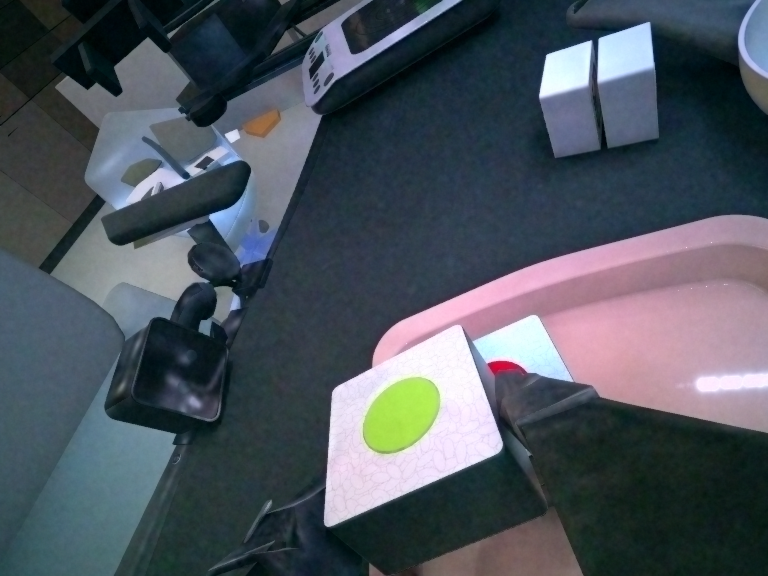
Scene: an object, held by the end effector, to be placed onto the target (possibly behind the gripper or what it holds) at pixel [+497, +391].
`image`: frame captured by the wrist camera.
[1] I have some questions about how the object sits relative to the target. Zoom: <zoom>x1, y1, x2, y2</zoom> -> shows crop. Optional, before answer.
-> <zoom>260, 186, 650, 576</zoom>
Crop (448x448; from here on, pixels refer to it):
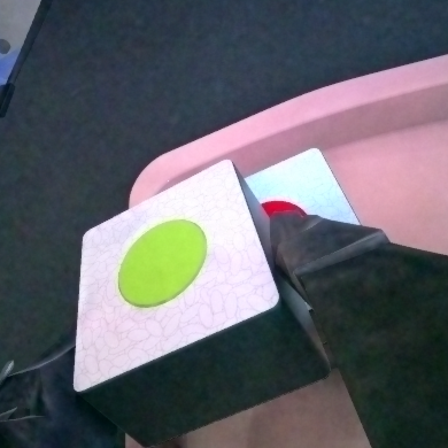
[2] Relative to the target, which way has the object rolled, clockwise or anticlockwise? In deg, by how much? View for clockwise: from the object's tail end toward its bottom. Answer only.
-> 2 deg anticlockwise
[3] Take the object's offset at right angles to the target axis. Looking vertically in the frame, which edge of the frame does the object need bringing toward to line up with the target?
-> The top edge
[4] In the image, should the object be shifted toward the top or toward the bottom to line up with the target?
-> Toward the top
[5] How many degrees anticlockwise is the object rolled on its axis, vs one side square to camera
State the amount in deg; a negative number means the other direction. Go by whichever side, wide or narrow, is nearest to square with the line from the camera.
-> -24
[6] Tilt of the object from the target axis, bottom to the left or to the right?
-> right
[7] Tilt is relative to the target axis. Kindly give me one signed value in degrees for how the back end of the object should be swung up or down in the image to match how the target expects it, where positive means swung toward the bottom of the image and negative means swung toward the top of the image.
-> +14°
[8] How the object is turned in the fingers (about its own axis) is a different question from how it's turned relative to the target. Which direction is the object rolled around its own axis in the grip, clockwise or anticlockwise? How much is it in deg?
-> 1 deg anticlockwise
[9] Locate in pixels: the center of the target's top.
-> [272, 236]
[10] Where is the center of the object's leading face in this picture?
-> [215, 323]
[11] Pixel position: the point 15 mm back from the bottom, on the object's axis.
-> [177, 280]
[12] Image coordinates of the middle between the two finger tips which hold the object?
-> [185, 283]
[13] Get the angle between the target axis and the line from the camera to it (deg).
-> 30
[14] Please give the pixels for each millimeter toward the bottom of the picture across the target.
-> 4.0
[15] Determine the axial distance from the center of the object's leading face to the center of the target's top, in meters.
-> 0.0093
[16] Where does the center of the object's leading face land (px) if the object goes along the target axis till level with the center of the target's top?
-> [231, 337]
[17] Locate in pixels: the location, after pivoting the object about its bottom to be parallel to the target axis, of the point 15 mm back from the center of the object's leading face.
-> [184, 297]
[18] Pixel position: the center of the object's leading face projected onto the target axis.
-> [259, 217]
